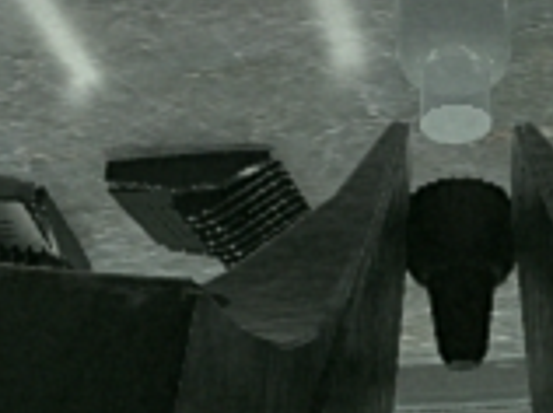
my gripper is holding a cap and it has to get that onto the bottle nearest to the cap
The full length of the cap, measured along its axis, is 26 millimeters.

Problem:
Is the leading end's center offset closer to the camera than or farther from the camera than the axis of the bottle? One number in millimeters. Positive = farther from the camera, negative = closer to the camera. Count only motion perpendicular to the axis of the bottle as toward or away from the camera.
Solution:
-7.4
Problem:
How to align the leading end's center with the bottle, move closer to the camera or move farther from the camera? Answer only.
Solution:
Farther
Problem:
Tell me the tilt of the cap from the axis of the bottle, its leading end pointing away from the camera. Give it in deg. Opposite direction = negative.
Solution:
0
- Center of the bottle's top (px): (455, 124)
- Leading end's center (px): (458, 201)
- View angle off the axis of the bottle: 57 degrees
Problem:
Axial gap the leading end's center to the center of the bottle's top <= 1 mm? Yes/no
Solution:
No
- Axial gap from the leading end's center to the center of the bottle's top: 18.3 mm
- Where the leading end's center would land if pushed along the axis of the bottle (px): (456, 99)
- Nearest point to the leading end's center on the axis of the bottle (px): (457, 224)
